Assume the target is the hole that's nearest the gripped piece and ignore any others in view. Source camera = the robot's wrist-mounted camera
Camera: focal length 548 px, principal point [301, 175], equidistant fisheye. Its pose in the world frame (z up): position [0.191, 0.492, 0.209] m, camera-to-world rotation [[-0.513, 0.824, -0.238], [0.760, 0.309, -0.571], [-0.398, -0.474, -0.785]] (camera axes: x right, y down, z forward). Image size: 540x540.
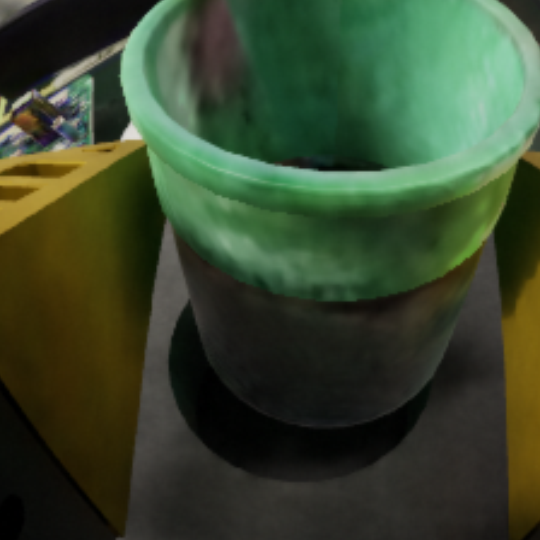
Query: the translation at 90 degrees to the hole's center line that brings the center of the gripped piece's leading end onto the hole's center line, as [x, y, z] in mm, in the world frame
[10.3, 2.0, 4.1]
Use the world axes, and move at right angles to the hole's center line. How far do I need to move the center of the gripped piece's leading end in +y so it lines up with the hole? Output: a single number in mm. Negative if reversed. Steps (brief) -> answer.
Move right ≈ -4.9 mm, along [-0.48, 0.79, -0.39]
Move away from the camera ≈ -10.1 mm, along [-0.78, -0.59, -0.22]
y: -4.9 × 0.79 + -10.1 × -0.59 = 2.1 mm
Answer: 2.1
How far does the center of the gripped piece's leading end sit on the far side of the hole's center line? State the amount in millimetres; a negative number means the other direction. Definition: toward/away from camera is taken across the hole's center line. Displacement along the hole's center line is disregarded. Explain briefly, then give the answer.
Leading end at [325, 310], hole at [301, 351]
Gap along the axis ≈ 1.2 mm
Pushed straight in, it lands at [324, 312]
Its miss has a component of 39.7 px away from the camera
Scale that way ≈ 3.93 px/mm
Offset = 39.7 / 3.93 = 10.1 mm
Answer: 10.1
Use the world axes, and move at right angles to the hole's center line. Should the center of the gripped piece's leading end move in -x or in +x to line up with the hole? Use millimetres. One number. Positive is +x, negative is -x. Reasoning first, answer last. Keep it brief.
Move right ≈ -4.9 mm, along [-0.48, 0.79, -0.39]
Move away from the camera ≈ -10.1 mm, along [-0.78, -0.59, -0.22]
x: -4.9 × -0.48 + -10.1 × -0.78 = 10.2 mm
Answer: 10.2
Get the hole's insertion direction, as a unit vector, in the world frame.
[0.40, -0.20, -0.90]
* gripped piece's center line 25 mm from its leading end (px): [328, 244]
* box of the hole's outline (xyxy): [169, 244, 433, 482]
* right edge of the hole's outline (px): [434, 352]
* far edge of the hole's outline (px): [306, 244]
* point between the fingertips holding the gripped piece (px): [331, 166]
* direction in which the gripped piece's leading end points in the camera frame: [0.01, 0.69, 0.72]
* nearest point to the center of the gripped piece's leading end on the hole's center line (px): [301, 349]
